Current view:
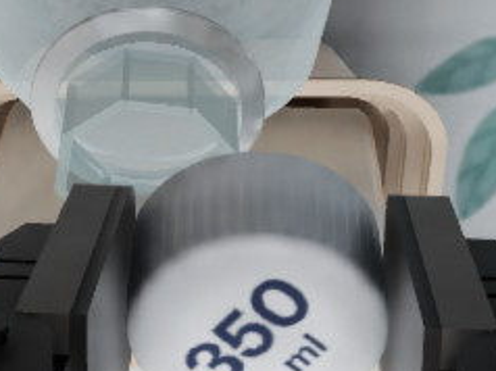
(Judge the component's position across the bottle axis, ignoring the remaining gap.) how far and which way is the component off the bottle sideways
13.3 mm right
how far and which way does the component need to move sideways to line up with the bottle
13.3 mm left
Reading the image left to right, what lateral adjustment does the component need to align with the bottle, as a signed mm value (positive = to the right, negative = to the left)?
-13.3 mm
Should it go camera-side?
No.
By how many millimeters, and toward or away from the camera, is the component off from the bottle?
1.2 mm toward the camera.
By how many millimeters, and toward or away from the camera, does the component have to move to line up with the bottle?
1.2 mm away from the camera.
